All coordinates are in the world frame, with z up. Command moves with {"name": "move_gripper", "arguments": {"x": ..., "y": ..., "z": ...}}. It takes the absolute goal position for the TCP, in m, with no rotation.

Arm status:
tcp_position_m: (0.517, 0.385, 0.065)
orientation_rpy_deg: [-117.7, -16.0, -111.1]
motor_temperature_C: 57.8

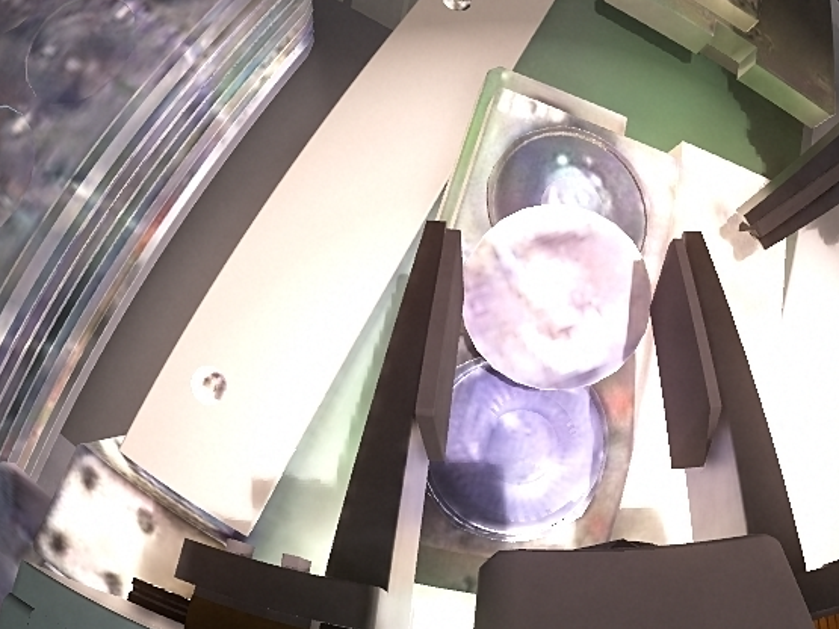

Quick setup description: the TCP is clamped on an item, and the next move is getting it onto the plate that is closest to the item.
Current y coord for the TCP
0.385 m
